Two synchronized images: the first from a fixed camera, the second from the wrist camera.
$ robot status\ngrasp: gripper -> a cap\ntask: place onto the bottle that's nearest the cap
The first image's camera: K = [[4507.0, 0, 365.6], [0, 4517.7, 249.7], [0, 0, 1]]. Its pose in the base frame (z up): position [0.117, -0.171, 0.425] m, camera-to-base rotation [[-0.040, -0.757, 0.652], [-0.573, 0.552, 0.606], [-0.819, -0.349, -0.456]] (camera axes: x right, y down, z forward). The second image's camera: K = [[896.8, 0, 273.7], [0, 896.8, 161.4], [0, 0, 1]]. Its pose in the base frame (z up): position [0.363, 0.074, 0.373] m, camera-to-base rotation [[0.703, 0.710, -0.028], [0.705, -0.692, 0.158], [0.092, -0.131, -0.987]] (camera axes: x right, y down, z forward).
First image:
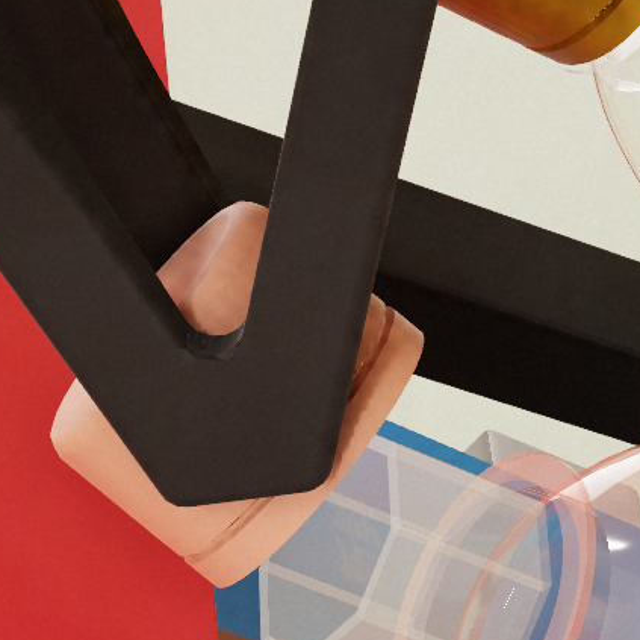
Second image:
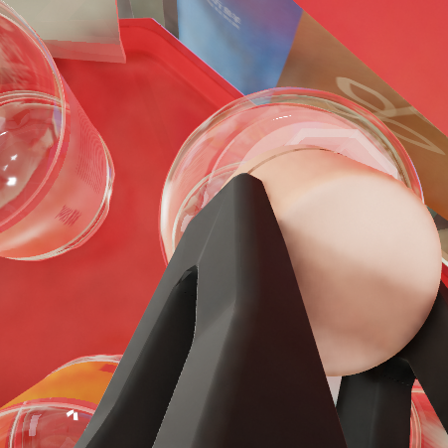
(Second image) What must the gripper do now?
Tilt the cap's back end 15.9 degrees left and 16.7 degrees up in the image, pivoting on its leading end. Move the cap 6.8 mm right and 7.4 mm up in the image. Then guide it straight on.
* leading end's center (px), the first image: (318, 458)
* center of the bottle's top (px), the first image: (327, 547)
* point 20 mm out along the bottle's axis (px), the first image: (146, 477)
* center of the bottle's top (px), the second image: (330, 196)
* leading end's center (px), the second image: (294, 239)
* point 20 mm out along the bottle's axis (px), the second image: (351, 183)
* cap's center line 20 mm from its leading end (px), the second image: (351, 276)
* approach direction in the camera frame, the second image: [-0.09, 0.13, 0.99]
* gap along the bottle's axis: 8.0 mm
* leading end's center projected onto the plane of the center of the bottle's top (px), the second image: (289, 241)
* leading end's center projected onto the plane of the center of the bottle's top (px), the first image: (389, 486)
